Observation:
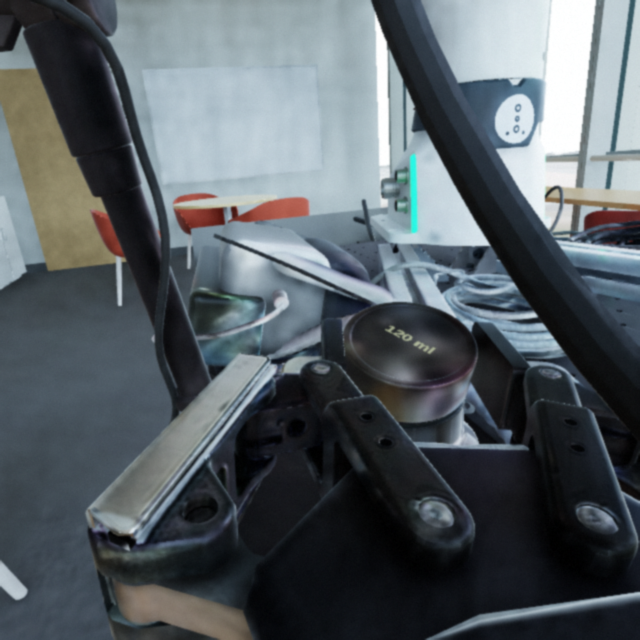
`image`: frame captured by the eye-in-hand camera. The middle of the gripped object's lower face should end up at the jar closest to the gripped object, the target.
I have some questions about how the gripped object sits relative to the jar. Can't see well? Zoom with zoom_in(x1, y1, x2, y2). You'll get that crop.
zoom_in(300, 280, 510, 490)
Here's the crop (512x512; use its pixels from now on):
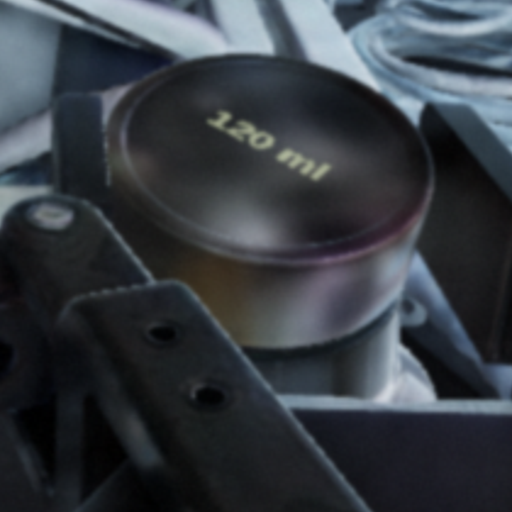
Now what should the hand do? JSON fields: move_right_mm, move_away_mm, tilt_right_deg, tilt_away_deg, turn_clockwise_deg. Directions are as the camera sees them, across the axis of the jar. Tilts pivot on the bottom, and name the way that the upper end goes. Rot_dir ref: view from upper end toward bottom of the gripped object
{"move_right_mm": -0.3, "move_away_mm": 0.8, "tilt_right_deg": -8, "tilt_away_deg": 15, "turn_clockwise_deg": 0}
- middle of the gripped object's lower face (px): (251,227)
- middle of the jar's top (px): (250,275)
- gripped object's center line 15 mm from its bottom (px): (266,151)
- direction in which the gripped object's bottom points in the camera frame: [-0.03, 0.81, 0.58]
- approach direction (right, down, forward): [0.07, 0.94, 0.33]
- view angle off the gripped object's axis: 49°
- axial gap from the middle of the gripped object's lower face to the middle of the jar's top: 8.8 mm
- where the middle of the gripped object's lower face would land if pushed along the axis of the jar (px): (252,278)
